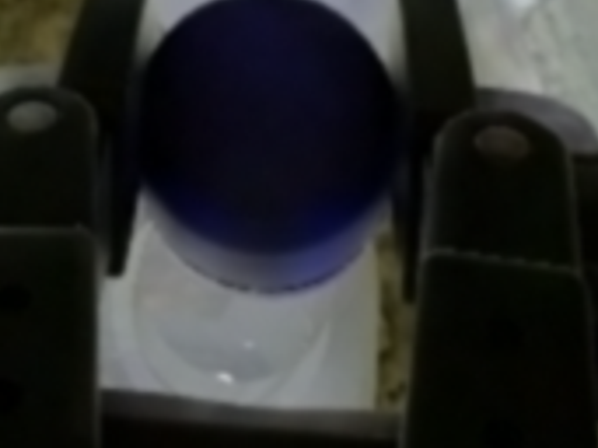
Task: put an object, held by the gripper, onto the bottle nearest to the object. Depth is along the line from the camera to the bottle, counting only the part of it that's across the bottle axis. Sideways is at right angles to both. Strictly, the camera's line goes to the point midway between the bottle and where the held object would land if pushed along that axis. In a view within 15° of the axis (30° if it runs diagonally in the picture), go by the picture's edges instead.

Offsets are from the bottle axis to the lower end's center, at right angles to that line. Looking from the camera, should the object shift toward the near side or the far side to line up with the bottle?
Near side

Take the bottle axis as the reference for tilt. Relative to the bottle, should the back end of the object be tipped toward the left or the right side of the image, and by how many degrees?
Toward the right side, 9 degrees
